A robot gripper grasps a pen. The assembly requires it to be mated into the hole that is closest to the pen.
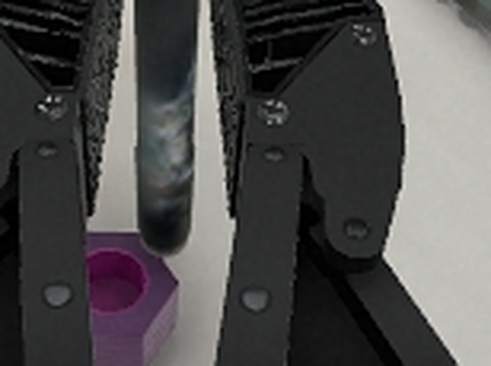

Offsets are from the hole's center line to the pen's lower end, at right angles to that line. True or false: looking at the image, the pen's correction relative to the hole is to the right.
False
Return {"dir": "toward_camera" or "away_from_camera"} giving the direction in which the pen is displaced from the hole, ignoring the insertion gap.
{"dir": "away_from_camera"}
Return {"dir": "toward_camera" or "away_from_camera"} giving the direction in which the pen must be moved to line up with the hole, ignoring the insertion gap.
{"dir": "toward_camera"}
